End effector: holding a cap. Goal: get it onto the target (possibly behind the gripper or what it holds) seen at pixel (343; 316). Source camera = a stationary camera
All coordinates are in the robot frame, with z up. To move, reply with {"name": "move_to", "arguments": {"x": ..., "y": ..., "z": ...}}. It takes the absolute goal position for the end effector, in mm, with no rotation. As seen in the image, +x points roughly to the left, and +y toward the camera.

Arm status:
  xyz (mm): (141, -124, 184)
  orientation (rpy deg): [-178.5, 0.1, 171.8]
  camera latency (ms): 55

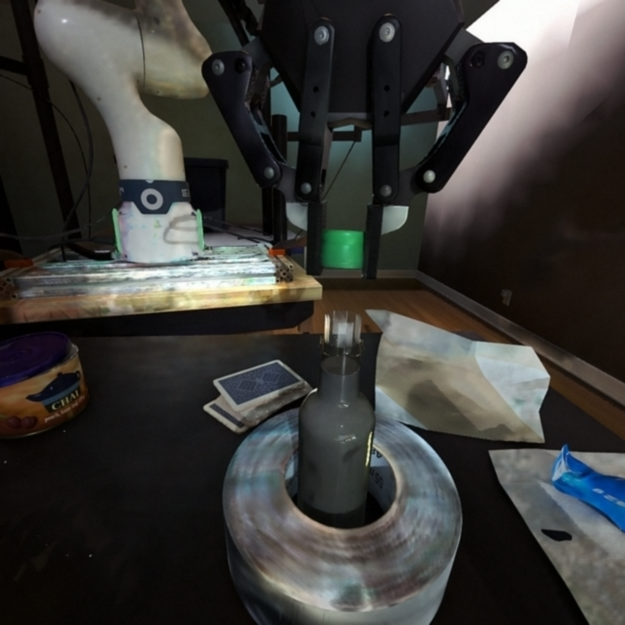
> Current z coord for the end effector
184

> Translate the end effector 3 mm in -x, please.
{"name": "move_to", "arguments": {"x": 138, "y": -124, "z": 184}}
